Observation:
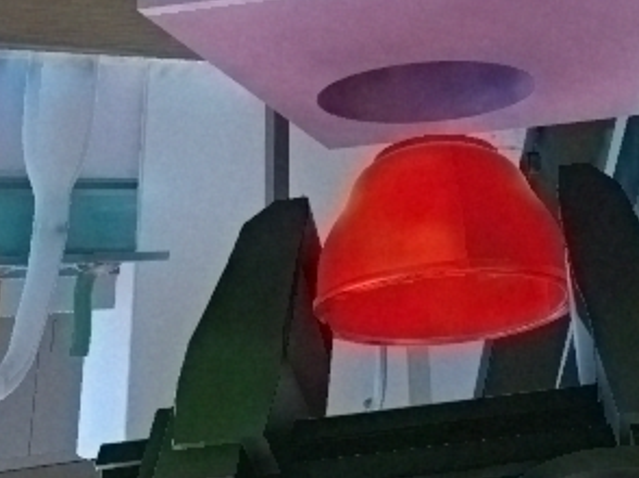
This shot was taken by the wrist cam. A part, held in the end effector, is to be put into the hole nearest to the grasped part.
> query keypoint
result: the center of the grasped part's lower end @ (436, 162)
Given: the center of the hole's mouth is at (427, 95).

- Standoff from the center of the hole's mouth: 14 mm

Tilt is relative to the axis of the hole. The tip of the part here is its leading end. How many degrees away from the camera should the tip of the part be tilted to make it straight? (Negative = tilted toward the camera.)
-13°

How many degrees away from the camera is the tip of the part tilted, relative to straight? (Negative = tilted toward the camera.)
13°

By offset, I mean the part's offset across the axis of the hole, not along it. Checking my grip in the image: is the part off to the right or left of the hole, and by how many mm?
Right, 1 mm
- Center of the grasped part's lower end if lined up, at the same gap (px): (432, 166)
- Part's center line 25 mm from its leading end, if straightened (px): (445, 297)
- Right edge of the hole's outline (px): (536, 87)
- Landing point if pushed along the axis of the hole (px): (431, 90)

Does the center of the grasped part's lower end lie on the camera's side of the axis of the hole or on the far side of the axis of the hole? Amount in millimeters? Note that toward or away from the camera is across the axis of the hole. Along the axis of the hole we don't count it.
Camera's side, 3 mm

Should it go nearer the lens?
No
